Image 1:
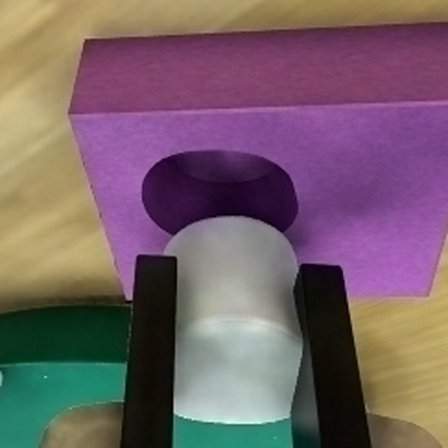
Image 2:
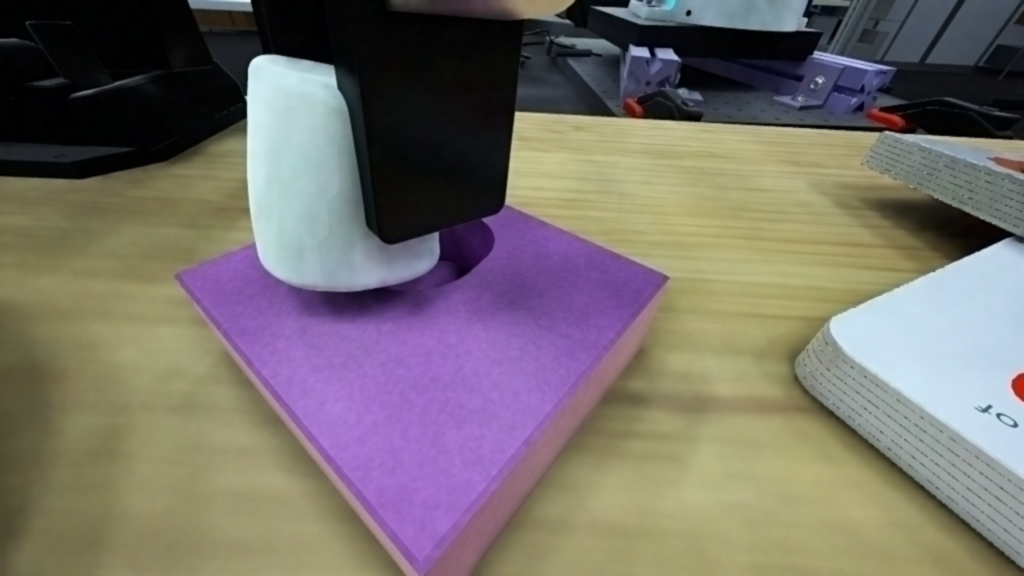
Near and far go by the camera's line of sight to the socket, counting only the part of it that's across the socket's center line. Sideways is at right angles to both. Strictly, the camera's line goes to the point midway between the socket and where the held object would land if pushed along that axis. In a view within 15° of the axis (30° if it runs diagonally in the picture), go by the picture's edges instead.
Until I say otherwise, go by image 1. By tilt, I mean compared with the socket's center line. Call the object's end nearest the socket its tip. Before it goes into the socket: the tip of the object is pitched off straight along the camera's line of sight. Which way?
Away from the lens

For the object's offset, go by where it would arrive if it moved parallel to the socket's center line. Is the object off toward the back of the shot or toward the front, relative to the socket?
Toward the back

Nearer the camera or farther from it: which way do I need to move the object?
Nearer the camera.

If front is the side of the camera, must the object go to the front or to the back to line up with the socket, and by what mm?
To the front, 15.6 mm.

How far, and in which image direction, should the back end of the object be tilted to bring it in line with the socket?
2° to the left

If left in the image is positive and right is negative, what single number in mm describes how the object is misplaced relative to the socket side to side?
-2.2 mm

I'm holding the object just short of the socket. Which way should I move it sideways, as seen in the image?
Left.
